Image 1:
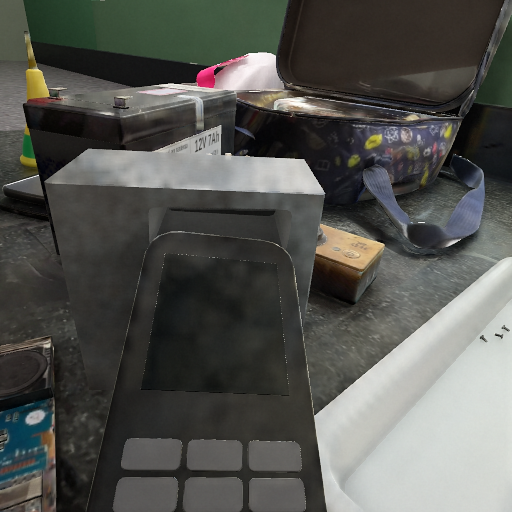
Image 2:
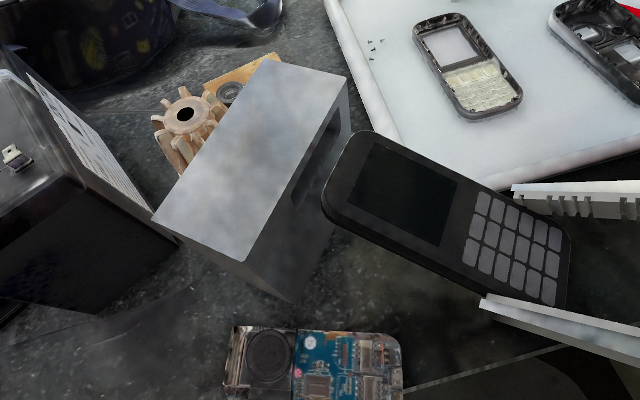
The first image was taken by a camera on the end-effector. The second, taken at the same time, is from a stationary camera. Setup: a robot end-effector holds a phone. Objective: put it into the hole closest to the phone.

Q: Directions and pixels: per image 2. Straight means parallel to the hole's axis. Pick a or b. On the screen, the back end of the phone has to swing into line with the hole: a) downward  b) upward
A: b
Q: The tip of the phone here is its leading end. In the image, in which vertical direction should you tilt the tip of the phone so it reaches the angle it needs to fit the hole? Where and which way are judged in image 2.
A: Down
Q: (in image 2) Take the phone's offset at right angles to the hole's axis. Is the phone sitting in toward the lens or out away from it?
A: out
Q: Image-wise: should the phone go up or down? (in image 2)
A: Up
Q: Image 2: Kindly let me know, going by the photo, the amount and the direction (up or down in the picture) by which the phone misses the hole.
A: Down, 1.1 mm
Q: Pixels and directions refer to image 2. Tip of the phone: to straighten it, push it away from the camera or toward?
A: Away
